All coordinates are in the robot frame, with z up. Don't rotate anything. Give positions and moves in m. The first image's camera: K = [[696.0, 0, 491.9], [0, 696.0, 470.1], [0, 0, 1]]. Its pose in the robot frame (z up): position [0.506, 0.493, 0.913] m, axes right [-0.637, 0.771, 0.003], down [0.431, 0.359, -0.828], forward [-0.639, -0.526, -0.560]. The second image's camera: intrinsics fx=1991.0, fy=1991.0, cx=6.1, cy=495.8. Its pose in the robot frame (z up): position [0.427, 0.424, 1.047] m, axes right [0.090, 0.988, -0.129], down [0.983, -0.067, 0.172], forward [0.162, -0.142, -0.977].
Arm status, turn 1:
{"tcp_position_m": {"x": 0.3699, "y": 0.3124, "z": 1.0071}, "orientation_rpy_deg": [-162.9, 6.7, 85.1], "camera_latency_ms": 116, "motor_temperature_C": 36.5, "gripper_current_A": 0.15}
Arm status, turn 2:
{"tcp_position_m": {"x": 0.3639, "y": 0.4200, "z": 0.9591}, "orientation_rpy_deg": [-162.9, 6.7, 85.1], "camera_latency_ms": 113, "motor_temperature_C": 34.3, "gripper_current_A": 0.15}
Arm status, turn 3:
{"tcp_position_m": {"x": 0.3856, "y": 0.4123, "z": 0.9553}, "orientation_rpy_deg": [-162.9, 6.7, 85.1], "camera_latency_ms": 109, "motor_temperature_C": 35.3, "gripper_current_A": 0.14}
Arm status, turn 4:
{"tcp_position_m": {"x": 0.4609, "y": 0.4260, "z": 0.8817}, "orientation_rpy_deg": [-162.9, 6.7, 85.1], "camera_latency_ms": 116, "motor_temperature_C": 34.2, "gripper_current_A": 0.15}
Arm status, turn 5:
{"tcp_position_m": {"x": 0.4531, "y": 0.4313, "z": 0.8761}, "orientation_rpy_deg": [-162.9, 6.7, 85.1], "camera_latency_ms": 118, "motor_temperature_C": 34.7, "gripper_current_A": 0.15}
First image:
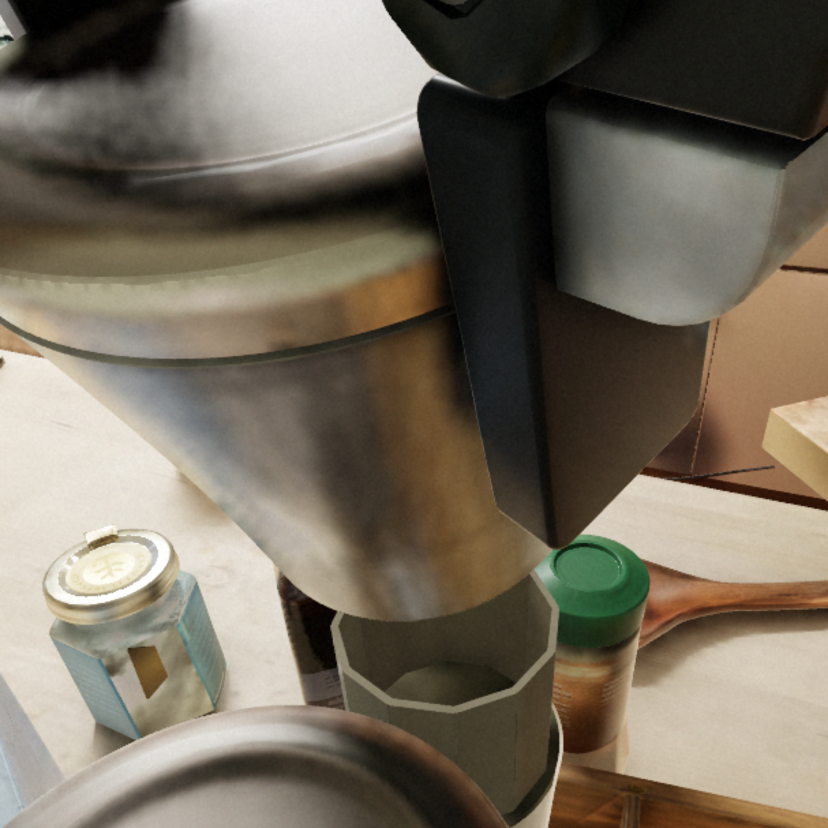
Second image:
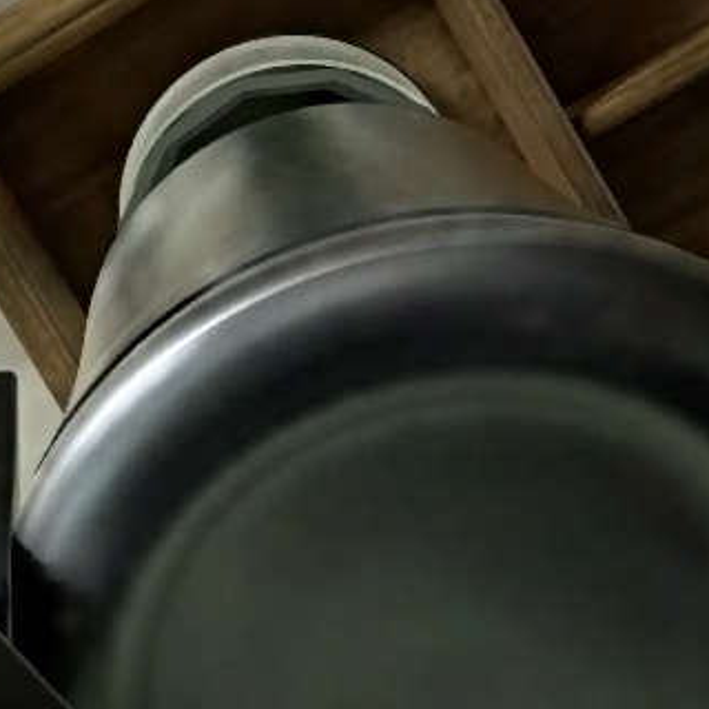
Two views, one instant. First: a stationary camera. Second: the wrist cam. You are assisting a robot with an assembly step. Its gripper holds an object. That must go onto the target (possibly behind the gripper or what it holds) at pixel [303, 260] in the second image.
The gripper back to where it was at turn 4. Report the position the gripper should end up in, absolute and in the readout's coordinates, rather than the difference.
{"x": 0.4609, "y": 0.4260, "z": 0.8817}
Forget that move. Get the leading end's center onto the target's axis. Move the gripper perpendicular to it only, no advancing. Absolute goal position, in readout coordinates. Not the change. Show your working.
Now at {"x": 0.4531, "y": 0.4313, "z": 0.8761}
Move by {"x": -0.0064, "y": -0.0022, "z": 0.0000}
x: 0.4531 - 0.0064 = 0.4467
y: 0.4313 - 0.0022 = 0.4291
z: 0.8761 + 0.0000 = 0.8761
So: {"x": 0.4467, "y": 0.4291, "z": 0.8761}
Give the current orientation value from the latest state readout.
[-162.9, 6.7, 85.1]
